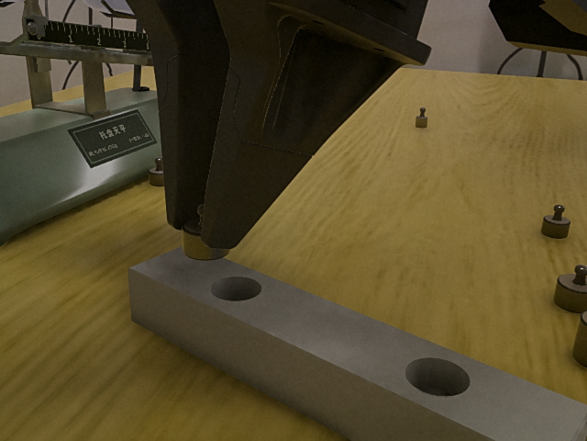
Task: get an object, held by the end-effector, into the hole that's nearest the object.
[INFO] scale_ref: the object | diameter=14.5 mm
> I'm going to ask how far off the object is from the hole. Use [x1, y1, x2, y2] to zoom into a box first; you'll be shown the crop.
[120, 210, 270, 360]
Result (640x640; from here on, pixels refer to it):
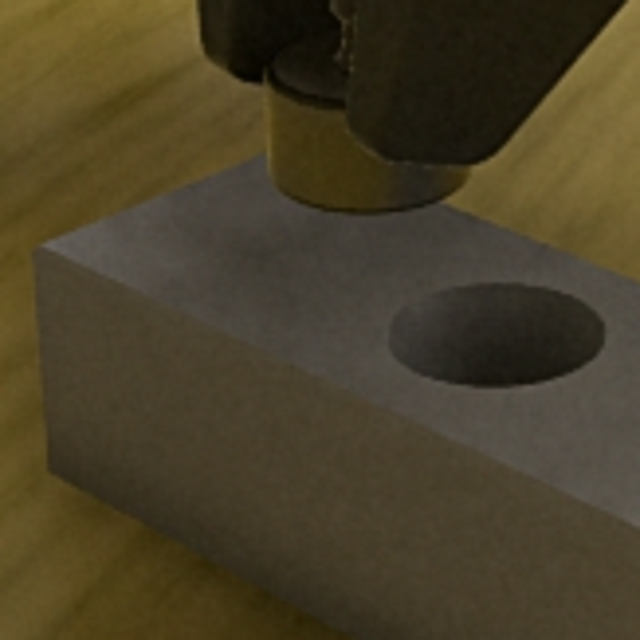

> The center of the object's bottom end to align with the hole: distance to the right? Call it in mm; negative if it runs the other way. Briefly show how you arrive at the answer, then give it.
Bottom at (371, 173), hole at (496, 333)
Gap along the axis ≈ 8.1 mm
Pushed straight in, it lands at (373, 273)
Its miss has a component of 121.7 px to the left
Scale that way ≈ 14.16 px/mm
Offset = 121.7 / 14.16 = 8.6 mm
Final answer: 8.6

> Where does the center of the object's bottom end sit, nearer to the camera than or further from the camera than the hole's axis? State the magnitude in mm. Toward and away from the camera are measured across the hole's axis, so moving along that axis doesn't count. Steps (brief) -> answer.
Bottom at (371, 173), hole at (496, 333)
Gap along the axis ≈ 8.1 mm
Pushed straight in, it lands at (373, 273)
Its miss has a component of 62.5 px further from the camera
Scale that way ≈ 6.55 px/mm
Offset = 62.5 / 6.55 = 9.5 mm
Final answer: 9.5 mm further

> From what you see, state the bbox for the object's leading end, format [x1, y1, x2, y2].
[268, 130, 473, 218]

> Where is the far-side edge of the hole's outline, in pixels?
(493, 283)

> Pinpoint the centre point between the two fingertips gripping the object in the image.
(365, 125)

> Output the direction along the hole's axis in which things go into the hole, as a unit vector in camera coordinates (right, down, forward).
[-0.03, 0.93, 0.38]

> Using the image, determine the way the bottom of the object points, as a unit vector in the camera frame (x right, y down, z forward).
[-0.03, 0.92, 0.39]

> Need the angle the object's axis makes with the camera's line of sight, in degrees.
64

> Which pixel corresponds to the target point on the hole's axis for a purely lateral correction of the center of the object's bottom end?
(496, 229)
